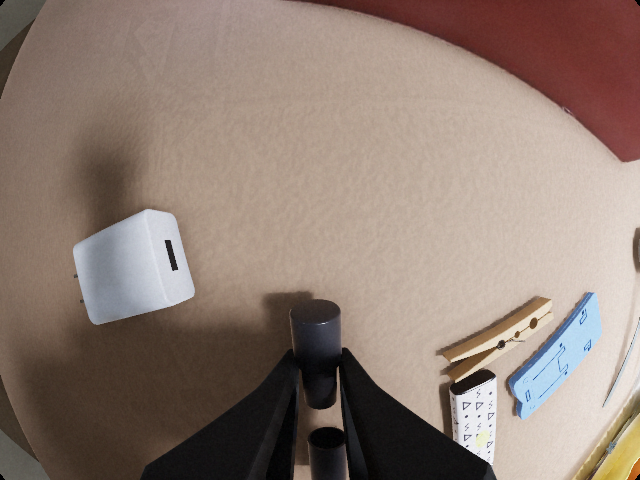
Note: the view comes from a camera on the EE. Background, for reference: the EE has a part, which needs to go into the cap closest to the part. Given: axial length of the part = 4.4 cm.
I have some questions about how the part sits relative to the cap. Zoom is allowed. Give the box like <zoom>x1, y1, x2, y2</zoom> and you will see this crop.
<zoom>220, 260, 440, 480</zoom>
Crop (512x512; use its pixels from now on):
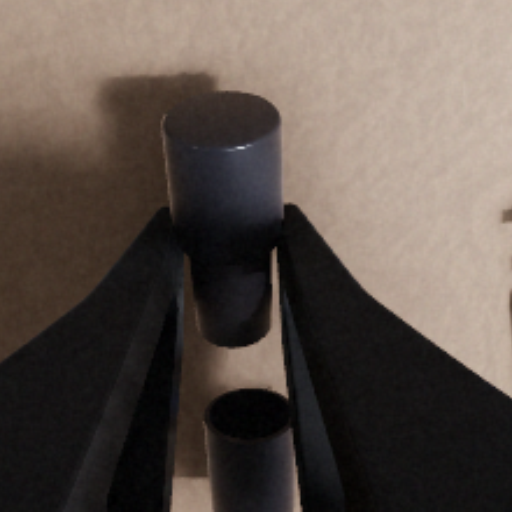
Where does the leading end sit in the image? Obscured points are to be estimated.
(234, 321)
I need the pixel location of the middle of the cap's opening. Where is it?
(249, 413)
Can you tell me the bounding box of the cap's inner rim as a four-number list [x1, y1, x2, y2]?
[208, 390, 290, 439]
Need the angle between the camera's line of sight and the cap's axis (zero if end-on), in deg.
49
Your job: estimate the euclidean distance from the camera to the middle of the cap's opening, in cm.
13.2 cm
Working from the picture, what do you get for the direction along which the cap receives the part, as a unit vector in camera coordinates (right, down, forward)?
[0.04, 1.00, -0.01]
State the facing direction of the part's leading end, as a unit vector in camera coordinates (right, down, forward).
[0.04, 0.97, 0.24]
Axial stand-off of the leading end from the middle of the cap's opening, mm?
21.9 mm
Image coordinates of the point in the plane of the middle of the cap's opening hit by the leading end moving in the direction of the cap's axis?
(238, 409)
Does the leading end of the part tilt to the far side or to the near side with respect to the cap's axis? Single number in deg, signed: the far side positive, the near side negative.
14
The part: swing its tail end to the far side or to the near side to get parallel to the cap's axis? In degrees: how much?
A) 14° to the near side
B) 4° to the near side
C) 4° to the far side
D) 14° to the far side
D
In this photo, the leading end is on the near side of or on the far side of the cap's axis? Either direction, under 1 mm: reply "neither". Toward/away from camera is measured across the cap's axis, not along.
far side
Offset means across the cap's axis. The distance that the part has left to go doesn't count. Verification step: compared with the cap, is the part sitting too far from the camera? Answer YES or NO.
YES
